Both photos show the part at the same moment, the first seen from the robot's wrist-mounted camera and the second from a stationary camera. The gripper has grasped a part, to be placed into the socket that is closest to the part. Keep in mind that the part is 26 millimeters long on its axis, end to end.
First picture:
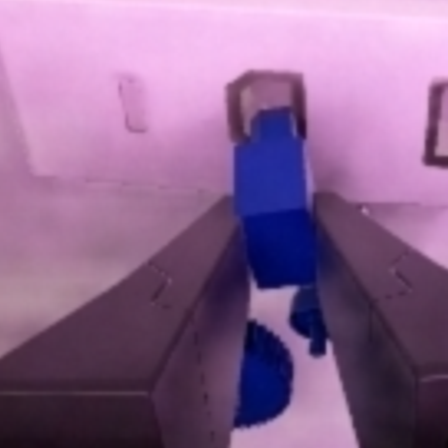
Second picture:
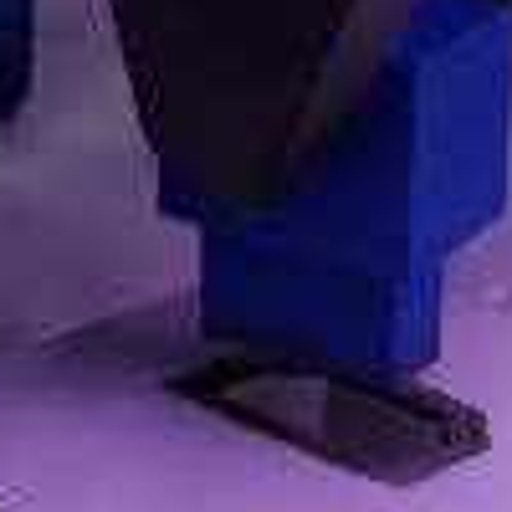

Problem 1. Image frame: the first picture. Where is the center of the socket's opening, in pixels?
(266, 116)
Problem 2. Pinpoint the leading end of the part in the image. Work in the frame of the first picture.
(277, 140)
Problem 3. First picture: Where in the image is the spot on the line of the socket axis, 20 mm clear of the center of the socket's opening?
(252, 194)
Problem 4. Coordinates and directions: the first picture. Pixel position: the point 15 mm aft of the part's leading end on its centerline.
(279, 200)
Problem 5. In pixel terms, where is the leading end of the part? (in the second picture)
(326, 339)
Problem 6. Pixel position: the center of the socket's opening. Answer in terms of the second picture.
(340, 408)
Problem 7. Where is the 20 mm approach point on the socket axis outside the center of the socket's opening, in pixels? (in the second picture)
(370, 152)
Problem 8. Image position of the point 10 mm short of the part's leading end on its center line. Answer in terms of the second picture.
(328, 217)
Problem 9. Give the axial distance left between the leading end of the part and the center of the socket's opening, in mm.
6.4 mm
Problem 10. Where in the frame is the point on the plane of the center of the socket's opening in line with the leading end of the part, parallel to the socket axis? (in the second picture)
(317, 419)
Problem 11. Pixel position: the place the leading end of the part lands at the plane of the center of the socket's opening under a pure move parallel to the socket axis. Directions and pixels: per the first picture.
(281, 116)
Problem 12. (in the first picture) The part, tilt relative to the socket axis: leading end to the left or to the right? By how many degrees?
Left, 8 degrees
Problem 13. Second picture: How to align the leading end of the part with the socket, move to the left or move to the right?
Right
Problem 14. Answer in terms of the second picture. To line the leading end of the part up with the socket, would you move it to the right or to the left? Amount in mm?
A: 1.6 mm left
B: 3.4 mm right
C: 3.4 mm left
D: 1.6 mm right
D
